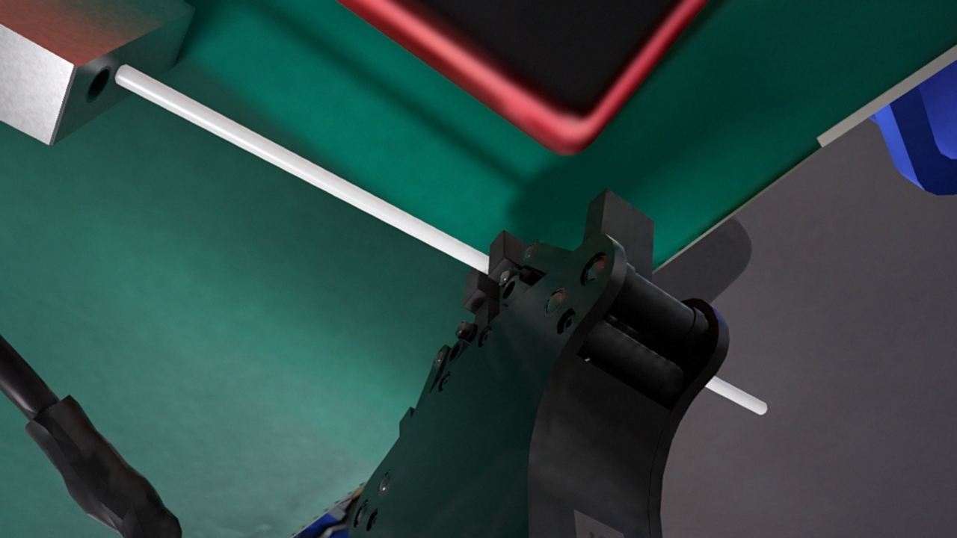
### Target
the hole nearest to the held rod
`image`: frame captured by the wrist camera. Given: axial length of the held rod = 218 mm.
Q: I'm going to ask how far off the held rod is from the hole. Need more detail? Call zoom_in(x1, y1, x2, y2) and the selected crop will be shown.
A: zoom_in(50, 0, 230, 180)
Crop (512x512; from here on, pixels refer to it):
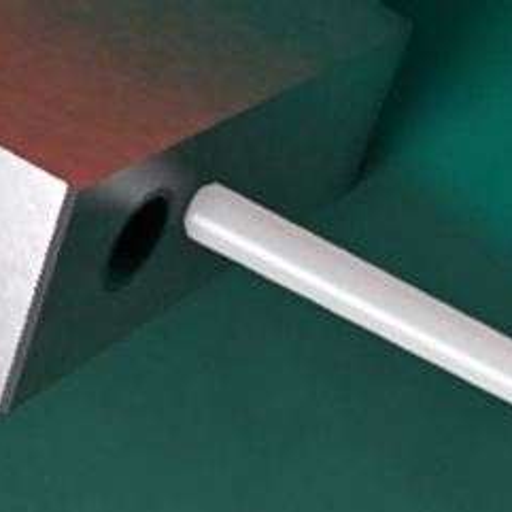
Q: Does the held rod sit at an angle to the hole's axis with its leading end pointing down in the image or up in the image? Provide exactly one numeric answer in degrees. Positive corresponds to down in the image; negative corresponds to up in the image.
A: 3
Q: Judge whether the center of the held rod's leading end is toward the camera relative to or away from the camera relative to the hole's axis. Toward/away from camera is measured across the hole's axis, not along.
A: away
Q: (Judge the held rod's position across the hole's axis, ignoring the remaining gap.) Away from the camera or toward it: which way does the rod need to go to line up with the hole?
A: toward
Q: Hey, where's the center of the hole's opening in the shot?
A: (137, 240)
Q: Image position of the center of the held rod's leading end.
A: (195, 206)
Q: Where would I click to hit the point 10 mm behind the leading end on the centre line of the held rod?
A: (329, 276)
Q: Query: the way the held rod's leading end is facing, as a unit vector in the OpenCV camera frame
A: [-0.82, -0.42, -0.38]
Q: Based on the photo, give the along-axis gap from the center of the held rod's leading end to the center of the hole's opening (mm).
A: 1.2 mm
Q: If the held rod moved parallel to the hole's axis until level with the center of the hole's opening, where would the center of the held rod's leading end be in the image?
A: (179, 197)
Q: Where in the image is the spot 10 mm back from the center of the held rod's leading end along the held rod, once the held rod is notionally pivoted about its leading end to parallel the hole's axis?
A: (325, 280)
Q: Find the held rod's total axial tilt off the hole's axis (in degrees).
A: 4°
